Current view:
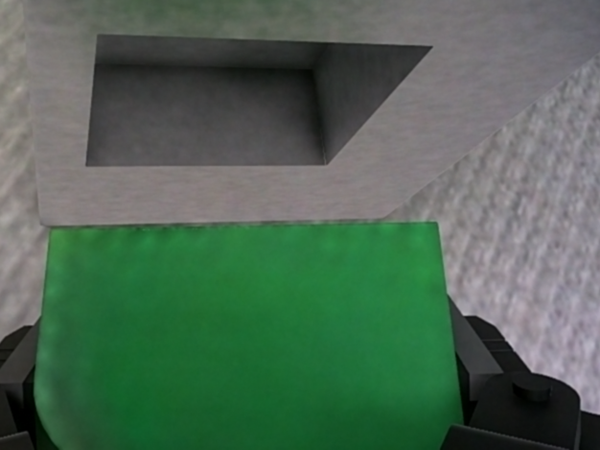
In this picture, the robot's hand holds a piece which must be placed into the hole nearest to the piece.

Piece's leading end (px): (248, 265)
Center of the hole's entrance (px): (237, 114)
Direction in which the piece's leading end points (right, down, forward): [-0.01, -0.90, 0.43]
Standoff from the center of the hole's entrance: 32.9 mm
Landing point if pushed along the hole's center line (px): (234, 115)
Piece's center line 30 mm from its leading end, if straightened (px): (263, 431)
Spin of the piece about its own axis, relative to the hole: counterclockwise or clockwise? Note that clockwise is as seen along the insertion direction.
Counterclockwise
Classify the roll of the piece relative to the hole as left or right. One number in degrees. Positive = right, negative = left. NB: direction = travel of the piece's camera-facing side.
-15
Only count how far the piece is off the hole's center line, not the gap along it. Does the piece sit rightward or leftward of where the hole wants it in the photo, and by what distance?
Leftward, 0.6 mm
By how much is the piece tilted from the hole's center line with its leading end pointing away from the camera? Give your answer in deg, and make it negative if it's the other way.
-1
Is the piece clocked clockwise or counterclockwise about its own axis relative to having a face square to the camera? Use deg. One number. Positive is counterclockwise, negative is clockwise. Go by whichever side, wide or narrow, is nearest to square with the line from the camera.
2
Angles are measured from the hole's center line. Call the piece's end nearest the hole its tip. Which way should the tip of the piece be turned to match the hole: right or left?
Left
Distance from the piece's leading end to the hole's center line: 0.7 mm
